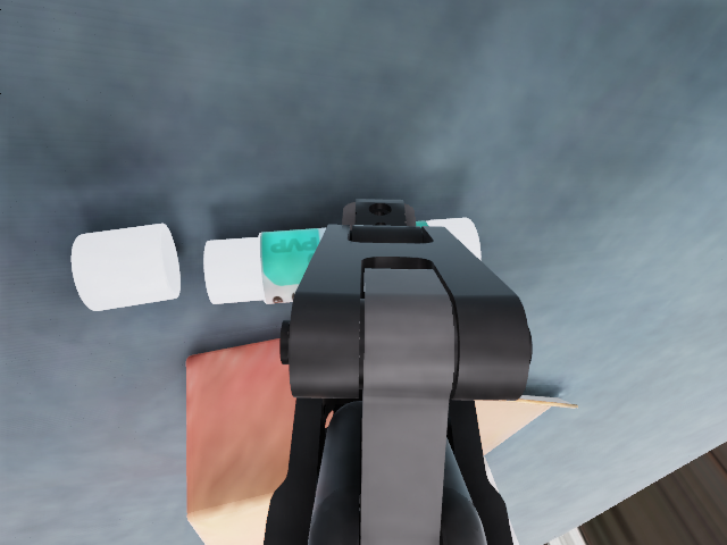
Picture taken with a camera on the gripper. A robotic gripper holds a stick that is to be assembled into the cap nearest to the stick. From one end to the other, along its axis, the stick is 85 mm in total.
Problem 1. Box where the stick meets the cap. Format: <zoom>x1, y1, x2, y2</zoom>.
<zoom>140, 150, 380, 390</zoom>
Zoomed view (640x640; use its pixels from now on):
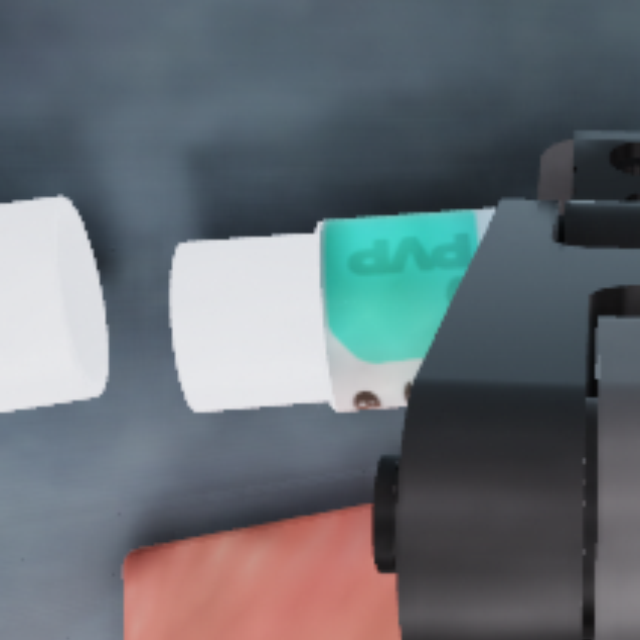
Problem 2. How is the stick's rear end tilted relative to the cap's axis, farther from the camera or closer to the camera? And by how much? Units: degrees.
closer, 4°
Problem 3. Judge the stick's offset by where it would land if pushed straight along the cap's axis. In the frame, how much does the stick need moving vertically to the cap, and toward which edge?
5 mm, toward the top edge
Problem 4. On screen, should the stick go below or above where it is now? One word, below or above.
above
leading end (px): [189, 327]
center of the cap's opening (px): [82, 296]
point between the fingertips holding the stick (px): [630, 296]
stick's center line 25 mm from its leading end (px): [400, 310]
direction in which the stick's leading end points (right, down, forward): [-0.99, 0.08, -0.11]
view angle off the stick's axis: 79°
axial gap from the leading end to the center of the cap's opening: 11 mm
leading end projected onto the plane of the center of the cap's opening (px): [93, 342]
